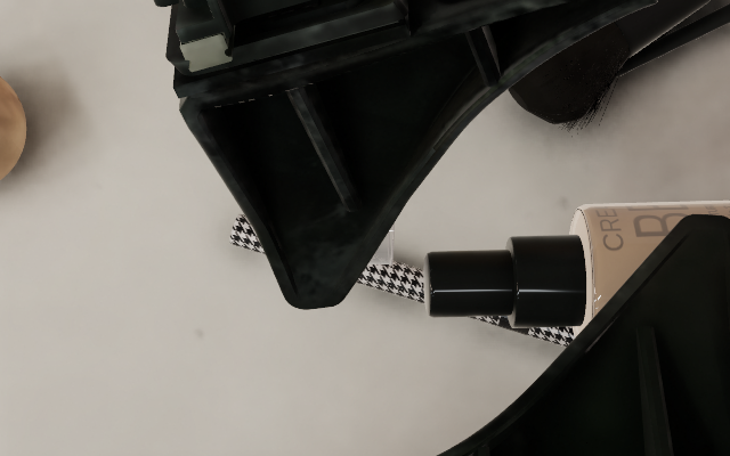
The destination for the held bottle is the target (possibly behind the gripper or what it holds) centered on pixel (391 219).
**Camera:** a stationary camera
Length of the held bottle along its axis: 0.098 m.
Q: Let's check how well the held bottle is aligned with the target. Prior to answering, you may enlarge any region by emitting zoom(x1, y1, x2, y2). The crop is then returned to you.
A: zoom(360, 110, 700, 450)
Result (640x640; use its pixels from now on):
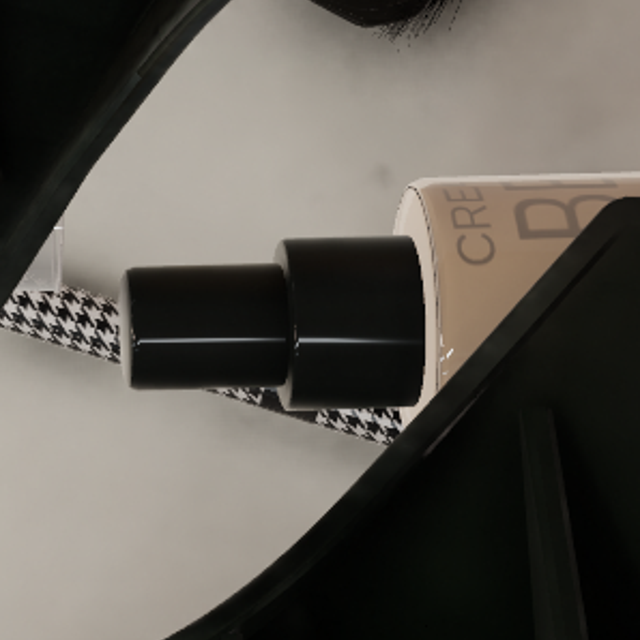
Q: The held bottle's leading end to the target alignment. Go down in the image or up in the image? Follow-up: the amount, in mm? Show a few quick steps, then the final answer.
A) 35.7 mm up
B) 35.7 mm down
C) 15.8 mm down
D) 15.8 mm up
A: Leading end at (123, 329), target at (58, 206)
Gap along the axis ≈ 8.6 mm
Pushed straight in, it lands at (57, 328)
Its miss has a component of 122.0 px down in the image
Scale that way ≈ 7.72 px/mm
Offset = 122.0 / 7.72 = 15.8 mm
Final answer: D
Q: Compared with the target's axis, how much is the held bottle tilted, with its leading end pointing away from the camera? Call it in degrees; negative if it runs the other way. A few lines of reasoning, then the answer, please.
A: Leading end at (123, 329)
30 mm back along its center line: (353, 322)
If it were straight, that would be at (354, 330)
The difference has a component of 0.3 px farther from the camera
At about 1.11 px/mm, that's 0.3 / 1.11 = 0.3 mm
Its back end leans asin(0.3 / 30) = 1° that way, so its leading end points closer to the camera
Final answer: -1
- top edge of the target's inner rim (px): (59, 123)
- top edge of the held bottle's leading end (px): (121, 266)
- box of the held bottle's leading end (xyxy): [117, 267, 129, 391]
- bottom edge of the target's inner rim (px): (58, 290)
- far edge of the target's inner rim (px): (54, 208)
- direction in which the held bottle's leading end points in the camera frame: [-1.00, 0.03, -0.05]
